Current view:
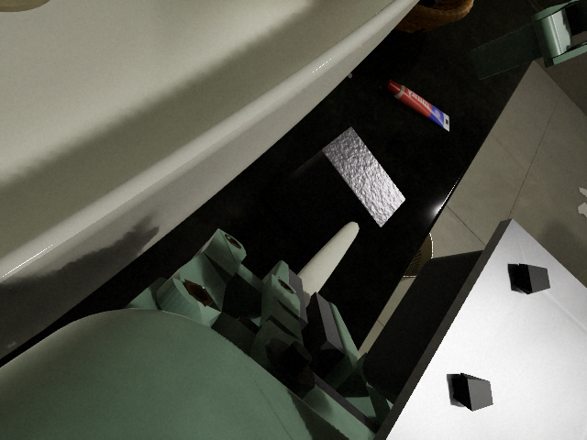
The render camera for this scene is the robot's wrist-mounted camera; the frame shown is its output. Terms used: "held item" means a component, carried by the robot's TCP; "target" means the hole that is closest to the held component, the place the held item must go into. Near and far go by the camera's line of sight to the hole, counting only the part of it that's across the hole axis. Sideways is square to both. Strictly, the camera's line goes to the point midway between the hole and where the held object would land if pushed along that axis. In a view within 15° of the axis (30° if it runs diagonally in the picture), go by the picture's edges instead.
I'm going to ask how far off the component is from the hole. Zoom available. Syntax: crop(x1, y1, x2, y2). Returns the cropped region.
crop(300, 180, 400, 280)
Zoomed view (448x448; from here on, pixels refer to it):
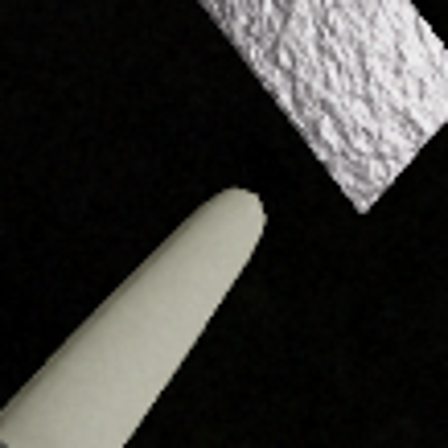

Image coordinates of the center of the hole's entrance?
(263, 170)

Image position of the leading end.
(253, 196)

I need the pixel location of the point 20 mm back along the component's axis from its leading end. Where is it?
(154, 318)

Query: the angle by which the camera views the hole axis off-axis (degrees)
48

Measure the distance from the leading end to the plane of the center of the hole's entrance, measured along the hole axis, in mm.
8.9

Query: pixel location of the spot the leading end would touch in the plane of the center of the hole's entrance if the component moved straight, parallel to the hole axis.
(293, 153)

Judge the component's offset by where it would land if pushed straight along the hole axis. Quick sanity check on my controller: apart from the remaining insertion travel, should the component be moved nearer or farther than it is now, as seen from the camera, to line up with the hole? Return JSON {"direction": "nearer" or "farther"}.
{"direction": "farther"}

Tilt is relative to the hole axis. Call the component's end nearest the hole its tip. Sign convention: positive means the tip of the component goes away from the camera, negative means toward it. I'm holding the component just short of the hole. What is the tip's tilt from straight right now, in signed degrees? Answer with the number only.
-8

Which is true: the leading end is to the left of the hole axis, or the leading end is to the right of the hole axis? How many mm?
1.2 mm right

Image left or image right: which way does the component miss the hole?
Image right

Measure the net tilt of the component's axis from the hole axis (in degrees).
9
